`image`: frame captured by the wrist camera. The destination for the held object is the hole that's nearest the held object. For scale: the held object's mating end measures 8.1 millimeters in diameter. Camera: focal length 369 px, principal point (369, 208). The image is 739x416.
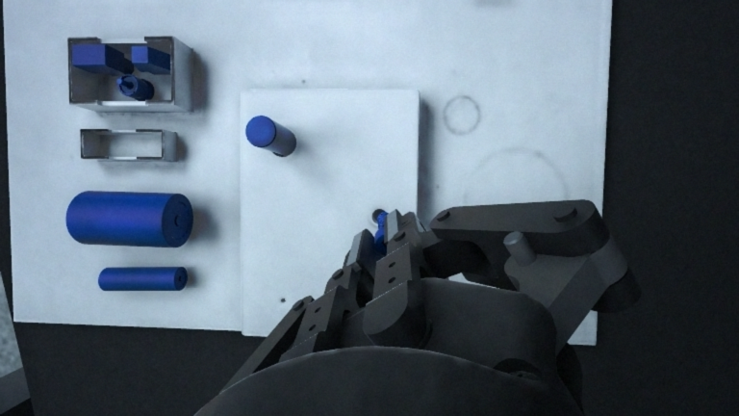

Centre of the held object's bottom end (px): (384, 218)
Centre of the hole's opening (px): (379, 216)
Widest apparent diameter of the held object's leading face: 15 px
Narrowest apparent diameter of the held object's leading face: 13 px
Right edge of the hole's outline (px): (387, 216)
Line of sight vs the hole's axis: 5 deg
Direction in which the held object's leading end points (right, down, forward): [-0.02, -0.43, 0.90]
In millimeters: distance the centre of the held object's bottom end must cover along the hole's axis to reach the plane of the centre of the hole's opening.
Unclear from nearly end-on: about 0 to 21 mm. A side view would help.
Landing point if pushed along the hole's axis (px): (385, 216)
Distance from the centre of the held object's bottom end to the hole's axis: 3.4 mm
